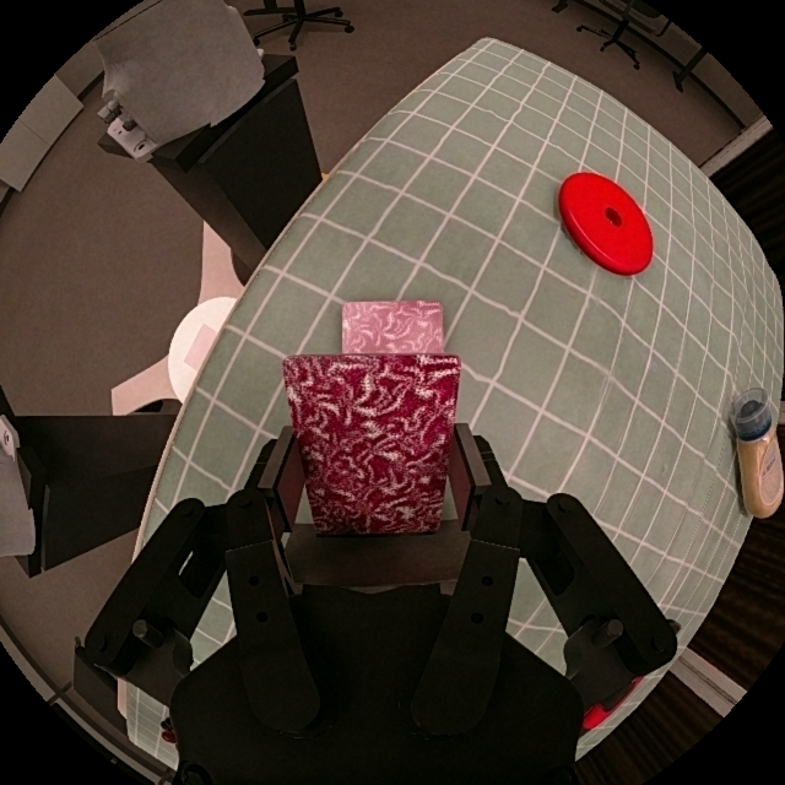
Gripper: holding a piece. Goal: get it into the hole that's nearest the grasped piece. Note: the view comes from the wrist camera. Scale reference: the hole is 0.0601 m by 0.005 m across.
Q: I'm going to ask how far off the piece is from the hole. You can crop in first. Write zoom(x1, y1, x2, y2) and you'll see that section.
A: zoom(250, 330, 530, 610)
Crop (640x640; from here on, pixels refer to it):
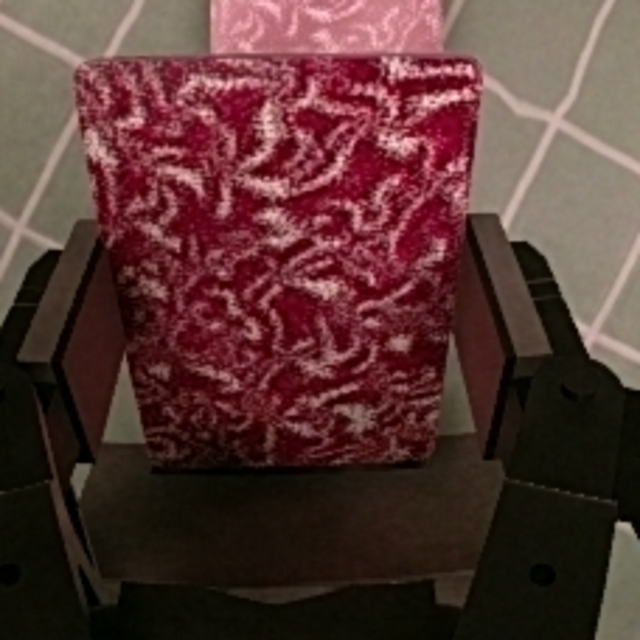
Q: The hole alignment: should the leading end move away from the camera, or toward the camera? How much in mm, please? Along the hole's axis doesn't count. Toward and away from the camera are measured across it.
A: Away, 3 mm
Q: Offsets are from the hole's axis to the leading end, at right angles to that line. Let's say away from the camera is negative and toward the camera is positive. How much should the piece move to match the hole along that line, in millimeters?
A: -3 mm
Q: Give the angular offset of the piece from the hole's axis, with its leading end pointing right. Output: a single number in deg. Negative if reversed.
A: 0
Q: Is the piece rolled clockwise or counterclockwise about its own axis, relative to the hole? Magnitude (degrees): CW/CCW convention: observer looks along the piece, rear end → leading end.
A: 0°
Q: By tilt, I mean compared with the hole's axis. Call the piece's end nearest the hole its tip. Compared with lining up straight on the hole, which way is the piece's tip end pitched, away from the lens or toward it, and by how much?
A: Away from the lens, 15°
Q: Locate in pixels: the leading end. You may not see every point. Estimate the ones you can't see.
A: (293, 463)
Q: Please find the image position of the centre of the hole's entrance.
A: (292, 467)
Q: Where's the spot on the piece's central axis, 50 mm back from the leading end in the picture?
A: (284, 275)
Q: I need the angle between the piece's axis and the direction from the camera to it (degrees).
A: 37°
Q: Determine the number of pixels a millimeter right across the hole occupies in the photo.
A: 4.7
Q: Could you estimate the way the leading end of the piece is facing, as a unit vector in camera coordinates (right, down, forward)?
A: [0.00, 0.88, 0.47]
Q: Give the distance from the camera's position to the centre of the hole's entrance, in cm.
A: 15.9 cm
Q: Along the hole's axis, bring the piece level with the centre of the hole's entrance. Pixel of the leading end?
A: (294, 476)
